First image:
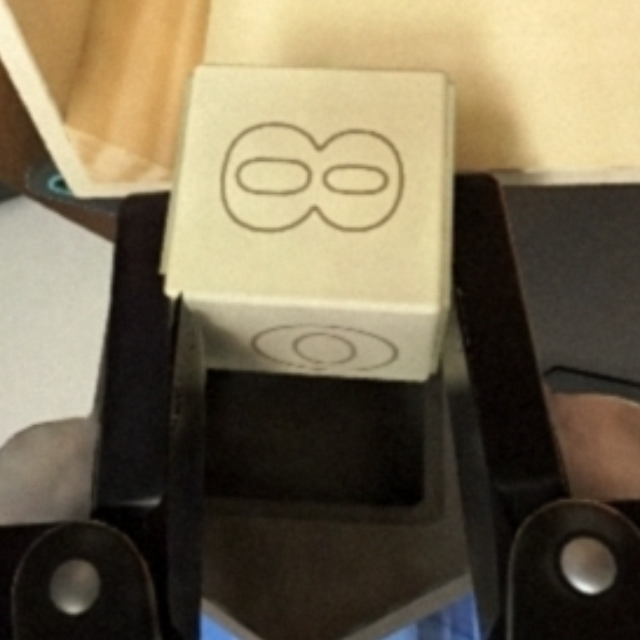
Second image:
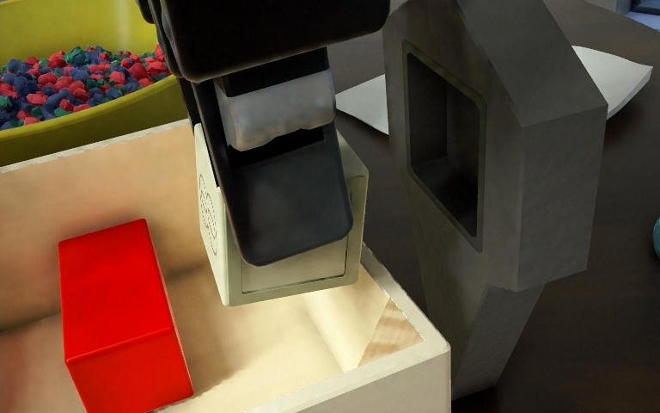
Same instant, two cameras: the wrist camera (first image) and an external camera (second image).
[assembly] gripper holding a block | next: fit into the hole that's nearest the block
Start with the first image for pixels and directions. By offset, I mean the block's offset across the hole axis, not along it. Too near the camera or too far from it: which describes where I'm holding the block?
Too far from it.
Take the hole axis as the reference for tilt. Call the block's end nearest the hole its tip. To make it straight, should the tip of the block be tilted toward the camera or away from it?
The tip should be tilted 9° toward the camera.
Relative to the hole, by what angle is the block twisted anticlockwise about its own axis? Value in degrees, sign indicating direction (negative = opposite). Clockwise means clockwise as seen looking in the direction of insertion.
-1
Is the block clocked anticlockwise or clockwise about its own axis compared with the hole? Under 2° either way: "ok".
ok
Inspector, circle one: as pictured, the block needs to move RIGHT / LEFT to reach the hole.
Left
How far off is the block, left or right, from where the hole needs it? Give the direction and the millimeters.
2.8 mm right
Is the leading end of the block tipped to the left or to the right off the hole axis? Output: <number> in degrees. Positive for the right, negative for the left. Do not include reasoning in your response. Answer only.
1
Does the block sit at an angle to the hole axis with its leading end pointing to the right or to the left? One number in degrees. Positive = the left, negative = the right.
-1
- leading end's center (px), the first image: [321, 270]
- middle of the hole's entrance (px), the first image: [307, 393]
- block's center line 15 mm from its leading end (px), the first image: [318, 228]
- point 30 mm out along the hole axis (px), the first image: [301, 299]
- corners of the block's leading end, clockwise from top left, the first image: [217, 168], [440, 177], [437, 384], [196, 369]
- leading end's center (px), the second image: [341, 194]
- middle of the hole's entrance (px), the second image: [440, 142]
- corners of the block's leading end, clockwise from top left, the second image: [323, 107], [372, 171], [361, 287], [318, 212]
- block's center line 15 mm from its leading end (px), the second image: [275, 203]
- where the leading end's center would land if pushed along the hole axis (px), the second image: [436, 168]
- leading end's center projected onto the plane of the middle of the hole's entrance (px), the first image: [324, 344]
